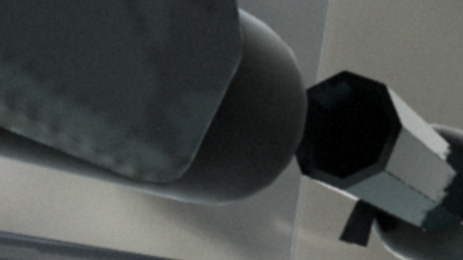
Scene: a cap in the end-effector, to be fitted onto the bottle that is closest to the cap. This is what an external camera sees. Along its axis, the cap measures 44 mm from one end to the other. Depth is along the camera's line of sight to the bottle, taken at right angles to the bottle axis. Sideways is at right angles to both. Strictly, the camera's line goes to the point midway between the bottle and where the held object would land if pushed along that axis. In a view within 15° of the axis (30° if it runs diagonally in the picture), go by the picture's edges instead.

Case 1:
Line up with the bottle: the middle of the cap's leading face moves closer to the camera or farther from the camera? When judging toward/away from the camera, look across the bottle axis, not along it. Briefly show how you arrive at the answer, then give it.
Leading end at (221, 110), bottle at (343, 129)
Gap along the axis ≈ 19.2 mm
Pushed straight on, it lands at (301, 152)
Its miss has a component of 25.3 px farther from the camera
Scale that way ≈ 6.96 px/mm
Offset = 25.3 / 6.96 = 3.6 mm
Answer: Closer
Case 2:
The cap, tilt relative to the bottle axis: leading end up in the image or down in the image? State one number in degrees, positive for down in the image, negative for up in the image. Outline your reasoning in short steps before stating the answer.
Leading end at (221, 110)
10 mm back along its center line: (160, 86)
If it were straight, that would be at (163, 80)
The difference has a component of 6.5 px down in the image
At about 10.5 px/mm, that's 6.5 / 10.5 = 0.6 mm
Its back end leans asin(0.6 / 10) = 3° that way, so its leading end points up in the image
Answer: -3
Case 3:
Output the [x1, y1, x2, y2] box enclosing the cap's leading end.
[139, 16, 307, 205]
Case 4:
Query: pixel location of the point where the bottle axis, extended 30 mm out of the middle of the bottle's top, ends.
(216, 45)
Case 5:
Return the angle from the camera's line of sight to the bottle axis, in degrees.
27
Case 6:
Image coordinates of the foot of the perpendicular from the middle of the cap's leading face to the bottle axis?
(272, 82)
